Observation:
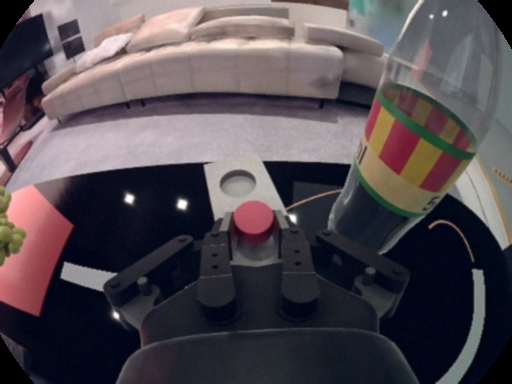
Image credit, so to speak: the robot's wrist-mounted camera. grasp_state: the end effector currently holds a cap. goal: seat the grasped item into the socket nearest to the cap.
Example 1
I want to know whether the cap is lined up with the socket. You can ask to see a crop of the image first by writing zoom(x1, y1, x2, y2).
zoom(210, 200, 310, 300)
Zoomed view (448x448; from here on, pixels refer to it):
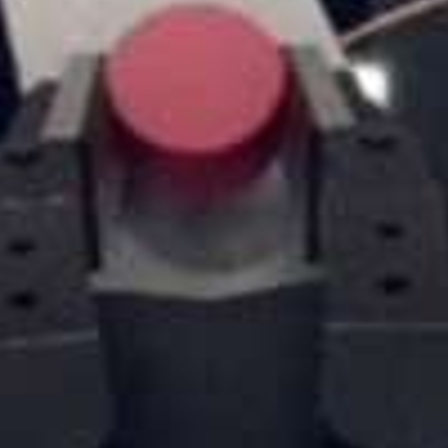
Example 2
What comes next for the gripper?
Move the cap 2.4 mm to the right and 5.9 mm nearer to the camera. Then guide it straight in.
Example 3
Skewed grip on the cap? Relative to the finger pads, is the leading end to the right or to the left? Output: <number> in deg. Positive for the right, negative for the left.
0
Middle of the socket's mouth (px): (213,179)
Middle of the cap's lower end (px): (197,121)
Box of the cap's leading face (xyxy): [108, 46, 286, 203]
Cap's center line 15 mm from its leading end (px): (195,76)
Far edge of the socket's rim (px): (209,92)
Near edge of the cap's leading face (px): (200,203)
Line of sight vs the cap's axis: 28 degrees
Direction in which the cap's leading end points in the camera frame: [0.01, 0.61, 0.79]
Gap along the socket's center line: 10.9 mm
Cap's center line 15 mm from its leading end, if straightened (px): (194,75)
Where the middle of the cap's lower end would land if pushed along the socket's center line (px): (198,150)
